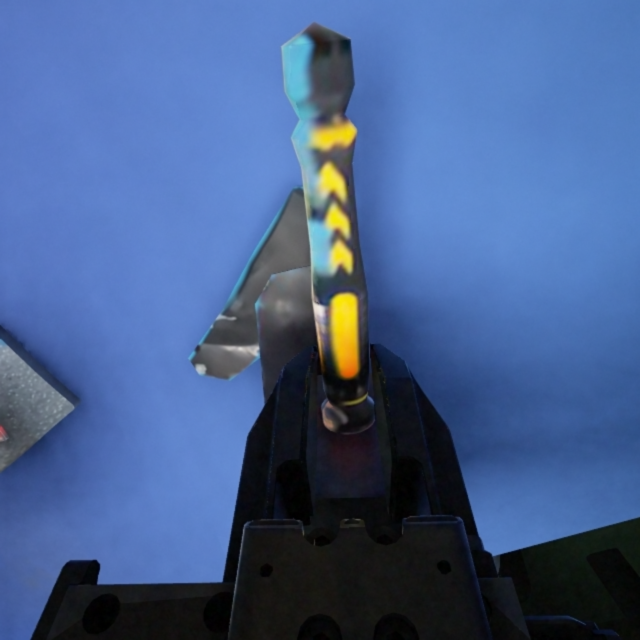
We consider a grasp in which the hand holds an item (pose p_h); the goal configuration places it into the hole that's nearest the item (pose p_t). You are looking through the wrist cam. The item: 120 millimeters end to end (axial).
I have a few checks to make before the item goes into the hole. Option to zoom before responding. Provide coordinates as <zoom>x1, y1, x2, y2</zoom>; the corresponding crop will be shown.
<zoom>240, 240, 500, 500</zoom>
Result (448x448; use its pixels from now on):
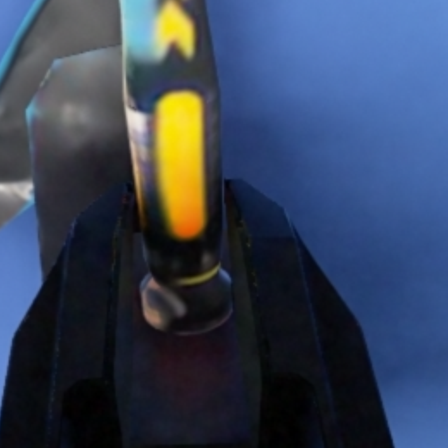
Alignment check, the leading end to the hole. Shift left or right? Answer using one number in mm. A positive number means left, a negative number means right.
0.4
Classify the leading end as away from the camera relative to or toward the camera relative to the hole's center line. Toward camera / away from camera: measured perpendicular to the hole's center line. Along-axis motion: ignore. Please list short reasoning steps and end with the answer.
Leading end at x=187, y=309, hole at x=184, y=292
Gap along the axis ≈ 6.8 mm
Pushed straight in, it lands at x=188, y=330
Its miss has a component of 37.6 px toward the camera
Scale that way ≈ 3.5 px/mm
Offset = 37.6 / 3.5 = 10.7 mm
=> toward
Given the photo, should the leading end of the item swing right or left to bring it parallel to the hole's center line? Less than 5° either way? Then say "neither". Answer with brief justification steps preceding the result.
Leading end at x=187, y=309
50 mm back along its center line: x=170, y=112
If it were straight, that would be at x=175, y=111
The difference has a component of 4.2 px left
At about 5.84 px/mm, that's 4.2 / 5.84 = 0.7 mm
Its back end leans asin(0.7 / 50) = 1° that way, so its leading end points right
=> neither
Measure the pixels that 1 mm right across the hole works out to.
4.4
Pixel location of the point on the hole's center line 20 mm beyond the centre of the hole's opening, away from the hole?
x=180, y=227
